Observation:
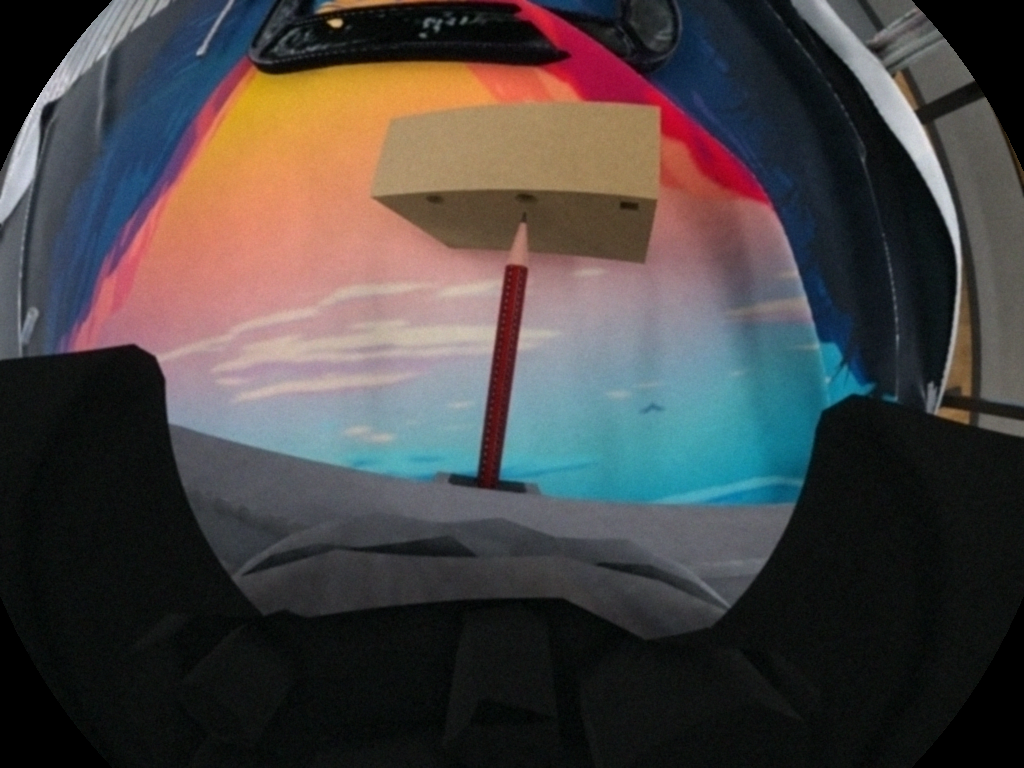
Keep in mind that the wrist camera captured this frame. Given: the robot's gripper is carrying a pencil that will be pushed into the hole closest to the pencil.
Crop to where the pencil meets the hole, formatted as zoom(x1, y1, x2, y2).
zoom(450, 170, 600, 320)
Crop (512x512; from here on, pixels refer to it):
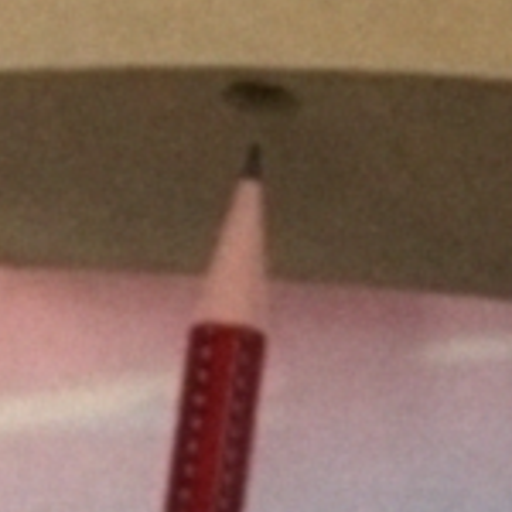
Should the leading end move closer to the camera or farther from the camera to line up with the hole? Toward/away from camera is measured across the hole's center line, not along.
Closer
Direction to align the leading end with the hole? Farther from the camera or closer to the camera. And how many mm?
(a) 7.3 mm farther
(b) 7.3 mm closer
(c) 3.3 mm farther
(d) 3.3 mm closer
b
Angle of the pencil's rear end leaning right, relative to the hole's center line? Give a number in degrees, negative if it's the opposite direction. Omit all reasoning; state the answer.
0
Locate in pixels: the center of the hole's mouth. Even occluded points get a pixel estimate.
[260, 99]
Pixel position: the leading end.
[255, 144]
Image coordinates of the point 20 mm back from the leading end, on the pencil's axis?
[227, 342]
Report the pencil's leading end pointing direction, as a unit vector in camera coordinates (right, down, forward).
[0.14, -0.99, -0.09]
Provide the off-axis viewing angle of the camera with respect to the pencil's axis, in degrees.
69
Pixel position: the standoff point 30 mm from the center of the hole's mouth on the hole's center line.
[213, 414]
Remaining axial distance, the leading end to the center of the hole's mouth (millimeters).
1.7 mm
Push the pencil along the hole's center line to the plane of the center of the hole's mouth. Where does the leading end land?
[258, 128]
